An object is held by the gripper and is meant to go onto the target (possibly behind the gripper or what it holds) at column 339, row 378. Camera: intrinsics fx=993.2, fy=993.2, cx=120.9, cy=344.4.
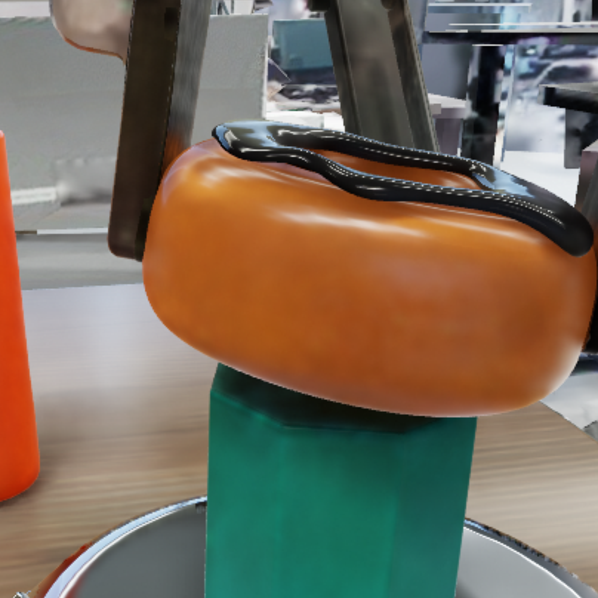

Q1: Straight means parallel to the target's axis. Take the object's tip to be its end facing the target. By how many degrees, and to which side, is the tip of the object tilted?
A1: 8° to the left
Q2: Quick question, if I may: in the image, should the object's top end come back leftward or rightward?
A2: It should come back 8° leftward.
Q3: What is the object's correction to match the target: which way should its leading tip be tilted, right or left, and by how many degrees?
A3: Right, 8 degrees
